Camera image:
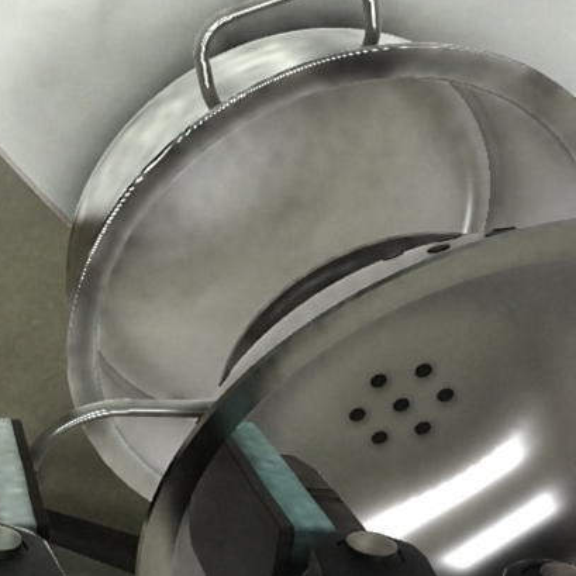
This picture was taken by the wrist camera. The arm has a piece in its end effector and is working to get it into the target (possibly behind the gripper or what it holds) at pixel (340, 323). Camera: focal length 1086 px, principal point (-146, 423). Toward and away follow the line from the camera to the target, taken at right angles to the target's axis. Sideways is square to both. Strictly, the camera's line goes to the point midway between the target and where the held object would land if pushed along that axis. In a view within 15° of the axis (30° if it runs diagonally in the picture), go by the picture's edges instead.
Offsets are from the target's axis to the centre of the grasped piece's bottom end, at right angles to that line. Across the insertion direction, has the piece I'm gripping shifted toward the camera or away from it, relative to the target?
It has shifted away from the camera.
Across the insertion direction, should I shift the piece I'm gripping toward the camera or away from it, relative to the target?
I should shift it toward the camera.
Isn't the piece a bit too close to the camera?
No
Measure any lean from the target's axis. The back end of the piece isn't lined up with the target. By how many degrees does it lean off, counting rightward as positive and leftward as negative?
-2°
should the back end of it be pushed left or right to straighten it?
right
